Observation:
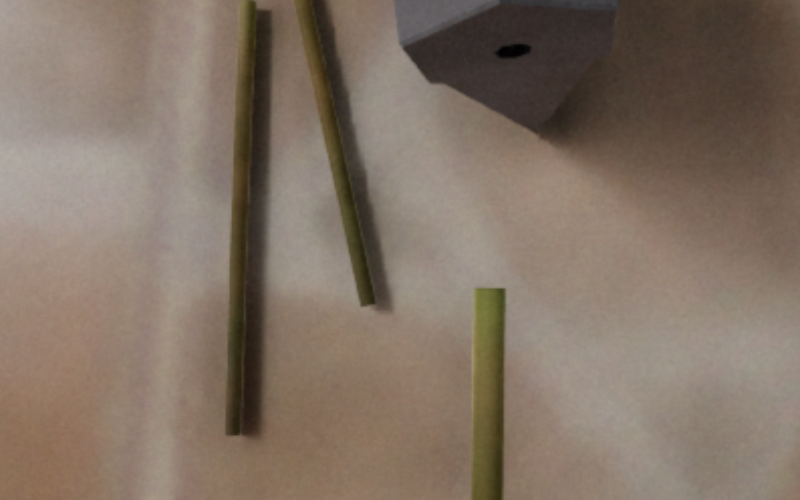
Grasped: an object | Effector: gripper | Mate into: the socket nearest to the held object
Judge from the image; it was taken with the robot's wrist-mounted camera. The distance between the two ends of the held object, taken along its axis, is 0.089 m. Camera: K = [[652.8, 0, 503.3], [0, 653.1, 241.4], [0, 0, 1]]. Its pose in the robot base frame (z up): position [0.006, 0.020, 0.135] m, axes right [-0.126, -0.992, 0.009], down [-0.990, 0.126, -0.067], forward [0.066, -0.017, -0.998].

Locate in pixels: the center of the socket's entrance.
[513, 51]

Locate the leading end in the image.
[489, 288]

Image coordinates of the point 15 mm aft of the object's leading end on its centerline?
[487, 413]

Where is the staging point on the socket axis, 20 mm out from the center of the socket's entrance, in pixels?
[533, 200]

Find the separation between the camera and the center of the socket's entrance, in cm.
9.0 cm

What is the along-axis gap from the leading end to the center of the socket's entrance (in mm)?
30.5

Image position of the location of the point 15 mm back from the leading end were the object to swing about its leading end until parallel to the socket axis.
[505, 412]

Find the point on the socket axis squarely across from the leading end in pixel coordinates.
[543, 281]

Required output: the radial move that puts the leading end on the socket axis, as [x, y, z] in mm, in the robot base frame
[0.0, -7.0, -4.8]

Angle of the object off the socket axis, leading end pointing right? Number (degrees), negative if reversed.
8

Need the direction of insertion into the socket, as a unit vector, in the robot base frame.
[1.00, 0.00, 0.00]

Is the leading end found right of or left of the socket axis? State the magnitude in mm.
6.8 mm left

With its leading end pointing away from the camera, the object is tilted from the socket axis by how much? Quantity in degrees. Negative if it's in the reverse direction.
1

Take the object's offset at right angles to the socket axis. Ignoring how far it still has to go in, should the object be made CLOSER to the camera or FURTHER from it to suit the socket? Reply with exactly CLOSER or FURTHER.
FURTHER

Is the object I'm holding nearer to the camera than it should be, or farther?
It's nearer than it should be.

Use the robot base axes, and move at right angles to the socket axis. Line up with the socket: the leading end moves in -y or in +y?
-y
